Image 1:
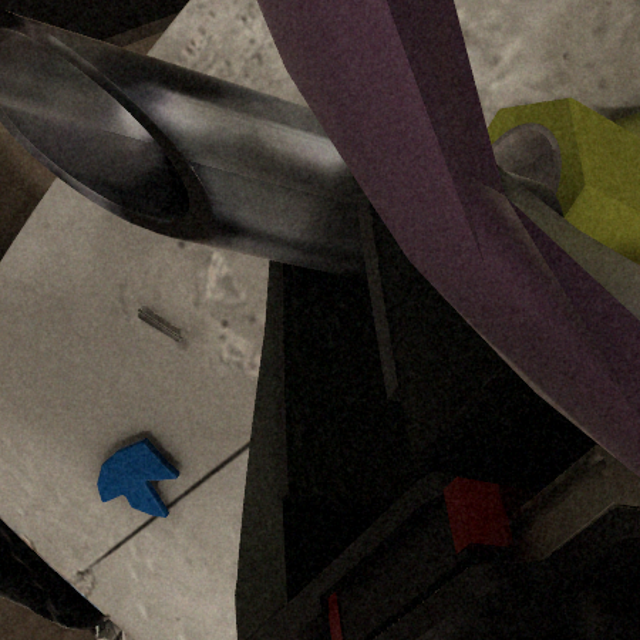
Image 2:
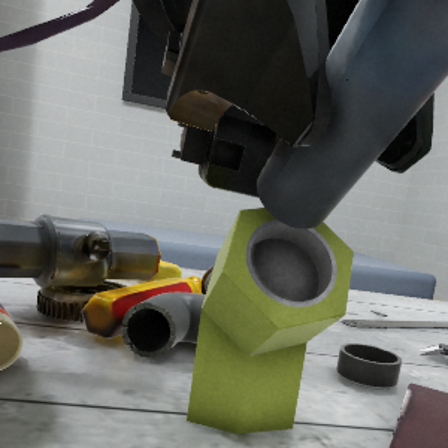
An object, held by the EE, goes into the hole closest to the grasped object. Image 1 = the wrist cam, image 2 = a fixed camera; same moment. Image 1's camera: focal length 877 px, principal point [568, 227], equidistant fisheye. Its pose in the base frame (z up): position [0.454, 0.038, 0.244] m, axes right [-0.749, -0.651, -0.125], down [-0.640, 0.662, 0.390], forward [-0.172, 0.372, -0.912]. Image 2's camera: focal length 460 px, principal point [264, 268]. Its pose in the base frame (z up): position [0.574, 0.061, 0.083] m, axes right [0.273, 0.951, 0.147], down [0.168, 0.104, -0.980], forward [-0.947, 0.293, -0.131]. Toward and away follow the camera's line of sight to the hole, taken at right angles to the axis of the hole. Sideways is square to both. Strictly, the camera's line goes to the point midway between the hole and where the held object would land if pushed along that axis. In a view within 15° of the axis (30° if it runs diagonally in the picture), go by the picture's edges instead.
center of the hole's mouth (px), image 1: [510, 188]
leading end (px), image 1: [519, 244]
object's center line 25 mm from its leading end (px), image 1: [417, 217]
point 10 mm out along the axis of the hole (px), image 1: [475, 172]
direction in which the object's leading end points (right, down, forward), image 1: [0.71, 0.21, 0.68]
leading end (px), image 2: [293, 196]
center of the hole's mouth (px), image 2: [292, 260]
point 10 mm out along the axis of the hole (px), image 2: [304, 246]
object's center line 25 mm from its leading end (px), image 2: [330, 143]
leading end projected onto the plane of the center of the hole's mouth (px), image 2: [286, 205]
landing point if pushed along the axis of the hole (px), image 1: [540, 252]

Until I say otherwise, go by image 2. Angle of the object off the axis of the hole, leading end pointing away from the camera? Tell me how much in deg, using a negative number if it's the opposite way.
-6

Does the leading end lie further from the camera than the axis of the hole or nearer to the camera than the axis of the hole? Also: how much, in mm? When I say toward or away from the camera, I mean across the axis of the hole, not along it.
further, 16.7 mm

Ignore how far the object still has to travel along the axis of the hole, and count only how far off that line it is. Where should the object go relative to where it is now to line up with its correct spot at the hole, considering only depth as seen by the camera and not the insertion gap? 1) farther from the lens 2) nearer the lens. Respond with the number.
2

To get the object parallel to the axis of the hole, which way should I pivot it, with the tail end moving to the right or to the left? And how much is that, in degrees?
left, 1°

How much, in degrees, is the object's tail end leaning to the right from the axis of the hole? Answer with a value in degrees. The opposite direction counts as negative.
+1

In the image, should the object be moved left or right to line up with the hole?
Right

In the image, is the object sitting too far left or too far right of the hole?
Left
